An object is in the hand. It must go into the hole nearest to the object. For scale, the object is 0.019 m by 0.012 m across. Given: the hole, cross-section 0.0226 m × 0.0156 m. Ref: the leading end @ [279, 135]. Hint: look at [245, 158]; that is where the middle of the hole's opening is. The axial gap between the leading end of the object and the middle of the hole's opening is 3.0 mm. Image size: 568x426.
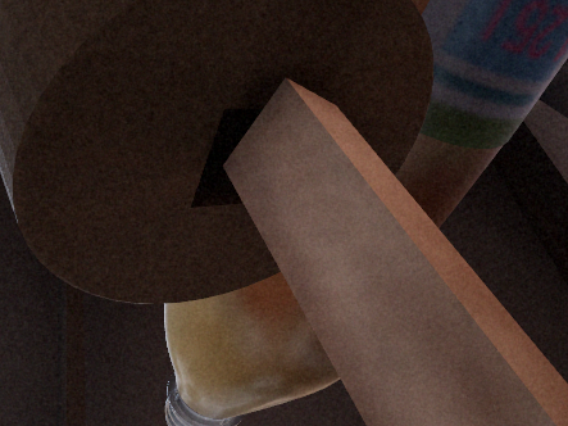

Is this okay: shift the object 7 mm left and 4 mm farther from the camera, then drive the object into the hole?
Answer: Not yet. Swing the object's rear end 11 deg farther from the camera, pivoting on its leading end. Twist it 21 deg counterclockwise, as seen from its rear end. Then make that move, and push it straight in.

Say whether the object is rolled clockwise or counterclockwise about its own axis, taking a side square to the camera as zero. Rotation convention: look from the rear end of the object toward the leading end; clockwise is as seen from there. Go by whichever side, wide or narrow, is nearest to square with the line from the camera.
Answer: Counterclockwise
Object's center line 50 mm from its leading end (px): [417, 335]
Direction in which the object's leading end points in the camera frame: [-0.39, -0.58, 0.71]
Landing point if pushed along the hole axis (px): [272, 124]
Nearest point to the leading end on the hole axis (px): [252, 169]
